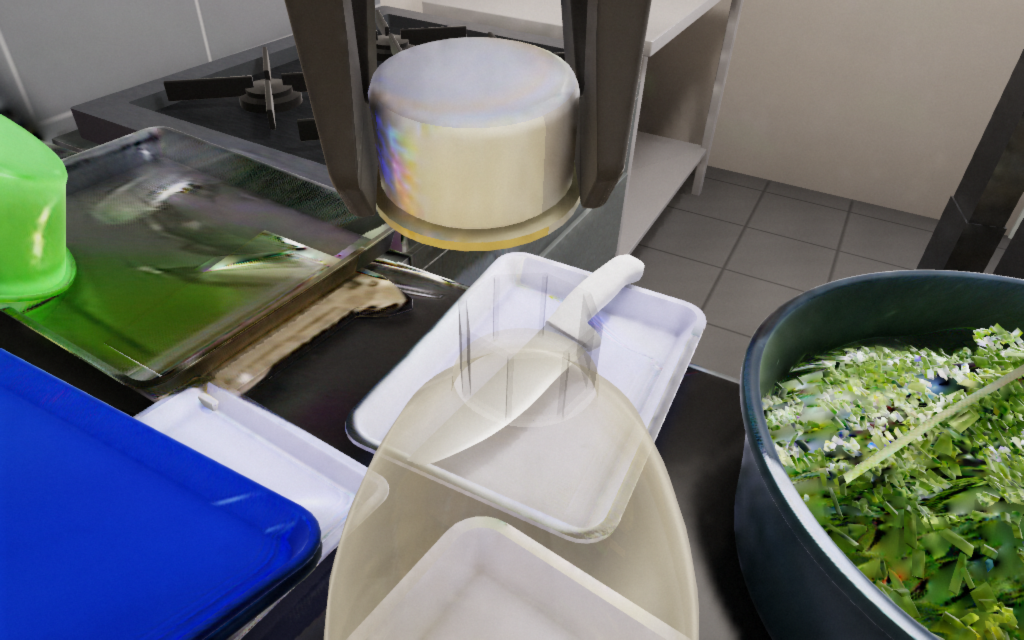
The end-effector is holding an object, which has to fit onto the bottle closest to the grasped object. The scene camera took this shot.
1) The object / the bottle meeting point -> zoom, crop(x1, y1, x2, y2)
crop(220, 0, 700, 480)
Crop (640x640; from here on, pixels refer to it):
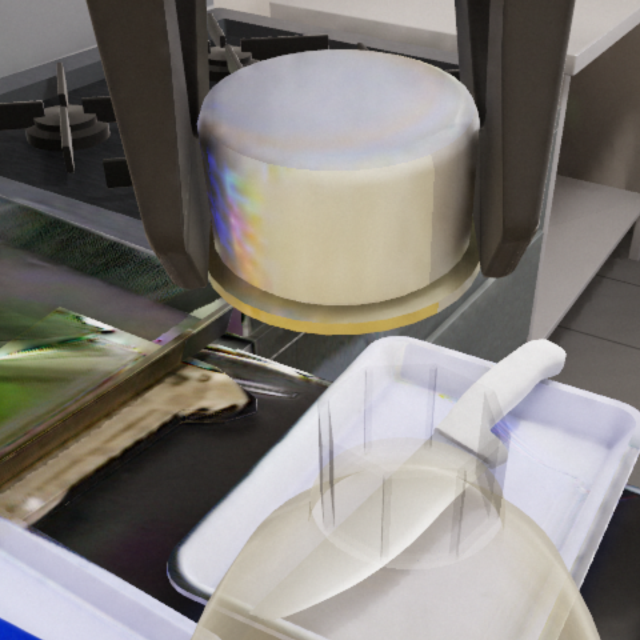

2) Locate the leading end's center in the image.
(343, 248)

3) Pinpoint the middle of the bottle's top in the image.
(412, 416)

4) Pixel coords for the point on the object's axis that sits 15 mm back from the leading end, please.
(339, 129)

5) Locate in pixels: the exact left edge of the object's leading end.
(205, 247)

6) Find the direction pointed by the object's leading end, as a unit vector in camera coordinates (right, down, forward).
[-0.01, 0.72, 0.70]

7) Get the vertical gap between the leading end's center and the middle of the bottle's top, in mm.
21 mm

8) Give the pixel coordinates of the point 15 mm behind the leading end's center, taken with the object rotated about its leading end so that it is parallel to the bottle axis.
(343, 123)

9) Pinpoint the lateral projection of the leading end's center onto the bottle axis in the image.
(421, 268)

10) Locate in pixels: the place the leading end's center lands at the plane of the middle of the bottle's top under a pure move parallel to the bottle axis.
(343, 394)

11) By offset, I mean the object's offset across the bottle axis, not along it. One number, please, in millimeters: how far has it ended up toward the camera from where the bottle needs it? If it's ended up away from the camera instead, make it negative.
-4 mm

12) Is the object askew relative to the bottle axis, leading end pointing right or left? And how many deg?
right, 1 deg

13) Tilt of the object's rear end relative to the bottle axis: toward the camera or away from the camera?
toward

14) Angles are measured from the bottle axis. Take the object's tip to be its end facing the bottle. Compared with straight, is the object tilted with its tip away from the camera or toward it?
It's tilted with its tip away from the camera.

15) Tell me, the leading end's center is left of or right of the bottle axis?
left

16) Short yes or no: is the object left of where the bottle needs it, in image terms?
Yes
